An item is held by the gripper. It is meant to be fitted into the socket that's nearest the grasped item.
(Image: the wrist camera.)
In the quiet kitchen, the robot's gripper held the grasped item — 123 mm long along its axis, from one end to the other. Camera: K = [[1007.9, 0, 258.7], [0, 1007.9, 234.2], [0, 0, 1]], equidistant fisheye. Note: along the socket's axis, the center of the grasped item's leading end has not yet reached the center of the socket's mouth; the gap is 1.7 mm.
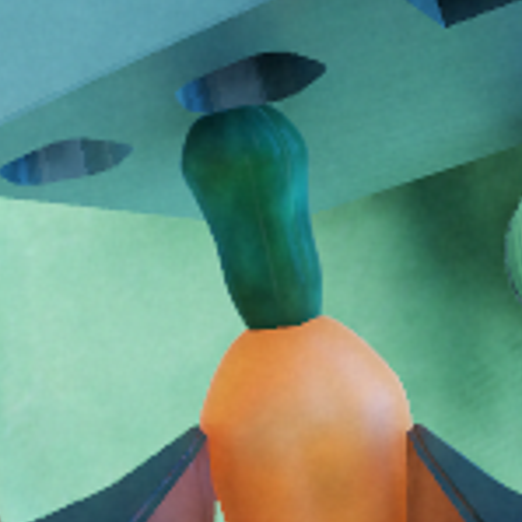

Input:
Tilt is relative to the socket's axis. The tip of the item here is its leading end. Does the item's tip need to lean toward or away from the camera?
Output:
It needs to lean away from the camera.
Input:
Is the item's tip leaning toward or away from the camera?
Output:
It's leaning toward the camera.
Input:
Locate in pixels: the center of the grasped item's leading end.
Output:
(230, 108)
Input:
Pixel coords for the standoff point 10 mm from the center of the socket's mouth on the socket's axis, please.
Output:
(268, 154)
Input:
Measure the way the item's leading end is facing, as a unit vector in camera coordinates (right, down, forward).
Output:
[-0.23, -0.97, -0.04]
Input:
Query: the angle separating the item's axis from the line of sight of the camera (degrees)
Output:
85°
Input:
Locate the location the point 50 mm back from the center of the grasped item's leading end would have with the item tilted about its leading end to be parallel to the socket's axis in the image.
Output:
(315, 473)
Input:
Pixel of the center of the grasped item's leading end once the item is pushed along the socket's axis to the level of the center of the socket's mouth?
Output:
(228, 97)
